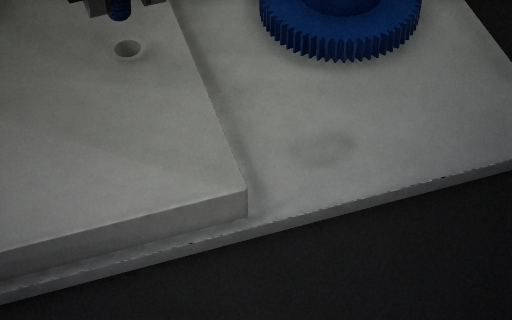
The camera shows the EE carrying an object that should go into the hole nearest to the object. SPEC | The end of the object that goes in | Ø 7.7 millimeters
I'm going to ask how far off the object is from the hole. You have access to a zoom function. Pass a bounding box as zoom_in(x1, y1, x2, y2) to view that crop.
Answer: zoom_in(50, 0, 190, 140)
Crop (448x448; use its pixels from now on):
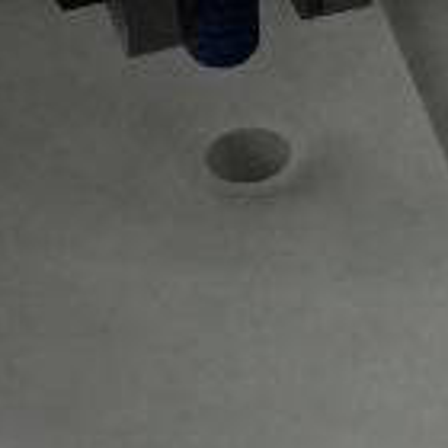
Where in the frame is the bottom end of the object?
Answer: (222, 38)
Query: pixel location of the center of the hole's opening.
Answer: (248, 153)
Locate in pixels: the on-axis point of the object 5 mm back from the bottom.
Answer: (220, 9)
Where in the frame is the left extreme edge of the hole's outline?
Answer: (206, 159)
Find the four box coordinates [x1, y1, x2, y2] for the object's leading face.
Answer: [184, 7, 260, 70]
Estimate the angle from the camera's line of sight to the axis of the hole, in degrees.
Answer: 50
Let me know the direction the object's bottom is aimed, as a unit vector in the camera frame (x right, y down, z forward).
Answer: [-0.09, 0.45, 0.89]
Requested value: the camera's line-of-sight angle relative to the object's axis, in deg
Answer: 35
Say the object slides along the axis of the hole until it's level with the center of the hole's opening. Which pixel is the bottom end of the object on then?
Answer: (244, 186)
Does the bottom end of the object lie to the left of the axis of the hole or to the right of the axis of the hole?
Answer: Left
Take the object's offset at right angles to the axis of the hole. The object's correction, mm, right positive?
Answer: 1 mm
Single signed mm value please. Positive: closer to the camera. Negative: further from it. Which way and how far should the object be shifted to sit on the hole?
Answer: -5
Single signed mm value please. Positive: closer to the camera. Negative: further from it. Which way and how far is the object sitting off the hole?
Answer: 5
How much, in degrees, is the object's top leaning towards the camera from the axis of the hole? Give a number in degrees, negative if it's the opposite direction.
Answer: 16
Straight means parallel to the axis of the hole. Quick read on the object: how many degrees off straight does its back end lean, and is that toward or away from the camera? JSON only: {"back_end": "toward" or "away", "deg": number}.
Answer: {"back_end": "toward", "deg": 16}
